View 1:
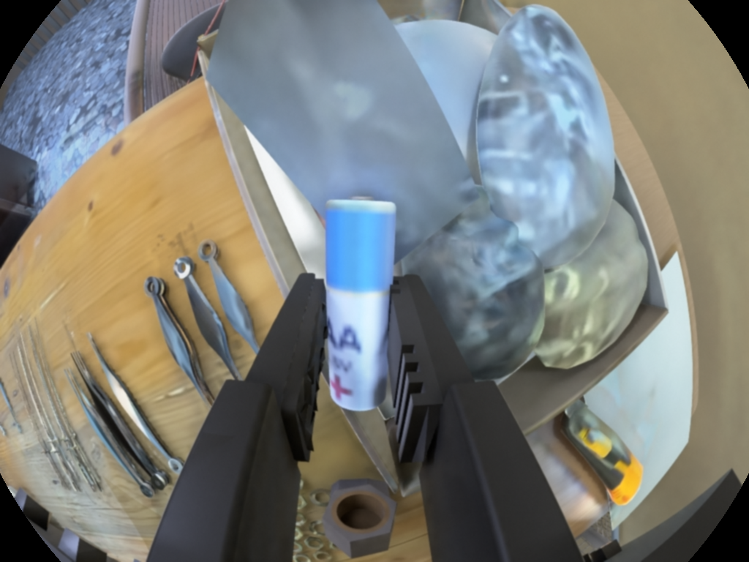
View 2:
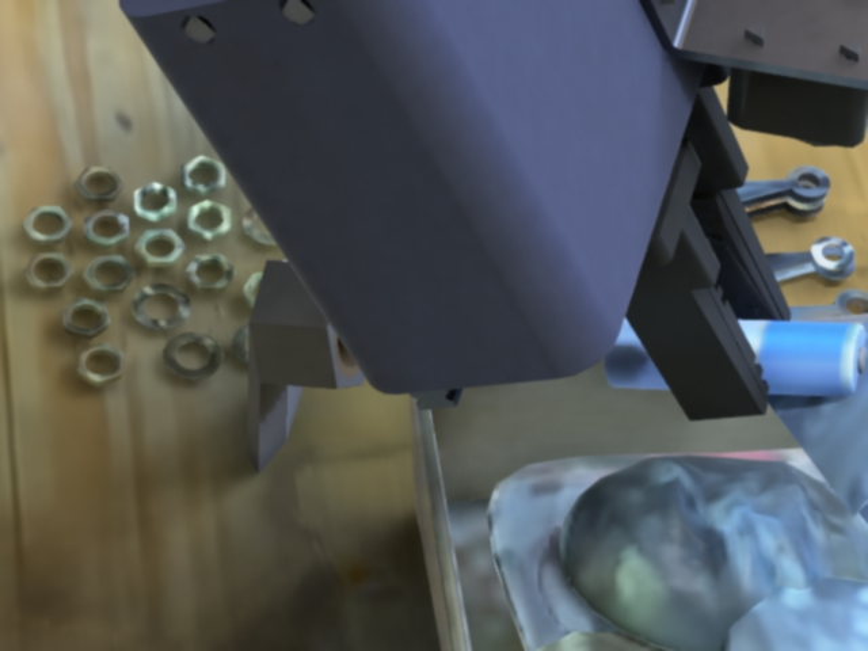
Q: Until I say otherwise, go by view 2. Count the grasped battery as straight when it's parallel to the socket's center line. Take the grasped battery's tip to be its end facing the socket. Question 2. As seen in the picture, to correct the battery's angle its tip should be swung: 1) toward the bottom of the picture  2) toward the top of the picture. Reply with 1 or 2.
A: 2
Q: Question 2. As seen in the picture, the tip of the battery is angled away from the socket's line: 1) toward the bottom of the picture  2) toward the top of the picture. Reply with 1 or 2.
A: 1
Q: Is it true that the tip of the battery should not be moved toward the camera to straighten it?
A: No
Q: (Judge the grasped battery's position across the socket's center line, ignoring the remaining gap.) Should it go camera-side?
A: Yes.
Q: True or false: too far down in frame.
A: True
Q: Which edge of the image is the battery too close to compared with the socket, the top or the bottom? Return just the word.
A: bottom
